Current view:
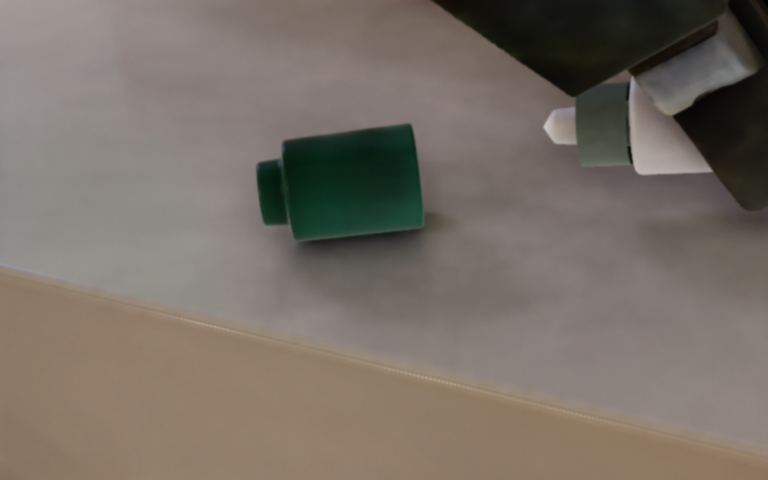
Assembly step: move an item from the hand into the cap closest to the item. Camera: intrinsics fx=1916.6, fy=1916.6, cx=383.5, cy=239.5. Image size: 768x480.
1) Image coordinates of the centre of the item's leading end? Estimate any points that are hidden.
[543, 127]
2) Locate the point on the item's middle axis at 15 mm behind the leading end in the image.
[628, 123]
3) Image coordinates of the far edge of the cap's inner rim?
[416, 174]
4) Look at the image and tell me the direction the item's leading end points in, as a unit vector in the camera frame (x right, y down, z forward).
[-0.97, 0.03, 0.24]
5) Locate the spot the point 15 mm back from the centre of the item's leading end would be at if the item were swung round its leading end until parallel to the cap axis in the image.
[628, 116]
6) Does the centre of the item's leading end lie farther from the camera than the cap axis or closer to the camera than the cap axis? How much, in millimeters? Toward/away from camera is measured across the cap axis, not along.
Unclear from this view: somewhere between 17.0 mm closer and 6.0 mm farther. A closer look or another angle would help.
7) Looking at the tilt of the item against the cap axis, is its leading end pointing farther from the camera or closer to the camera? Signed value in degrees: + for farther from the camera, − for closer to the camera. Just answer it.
14
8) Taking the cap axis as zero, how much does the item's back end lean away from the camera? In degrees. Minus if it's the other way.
-14
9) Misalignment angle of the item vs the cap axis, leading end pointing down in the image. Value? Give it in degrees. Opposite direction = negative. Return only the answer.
-5
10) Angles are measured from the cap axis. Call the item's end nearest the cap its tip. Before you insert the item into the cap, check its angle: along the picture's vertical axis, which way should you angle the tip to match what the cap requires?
Down
